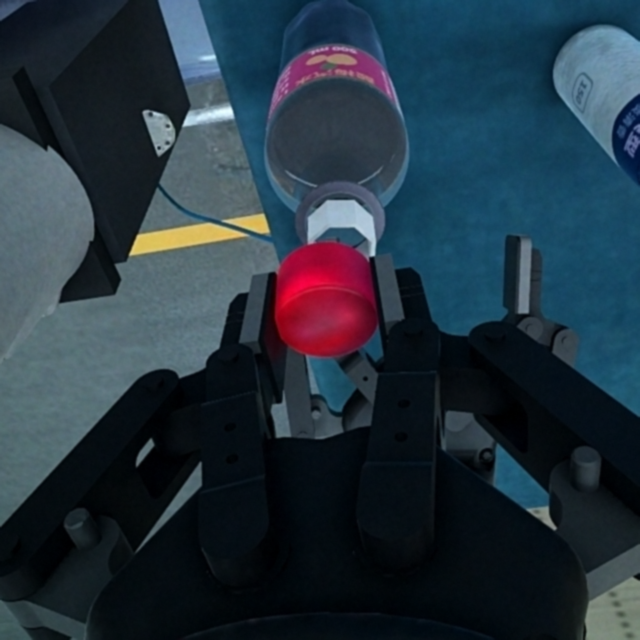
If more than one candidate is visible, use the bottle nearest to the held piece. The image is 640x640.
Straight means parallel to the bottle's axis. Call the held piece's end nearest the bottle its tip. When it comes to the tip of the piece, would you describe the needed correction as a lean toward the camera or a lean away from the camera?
Away

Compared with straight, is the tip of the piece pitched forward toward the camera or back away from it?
The tip is pitched forward toward the camera.

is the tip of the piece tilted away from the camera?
no

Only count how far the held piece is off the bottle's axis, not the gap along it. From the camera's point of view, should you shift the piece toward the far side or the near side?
The far side

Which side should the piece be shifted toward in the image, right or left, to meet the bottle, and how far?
Right, 5 mm

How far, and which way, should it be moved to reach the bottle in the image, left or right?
5 mm right
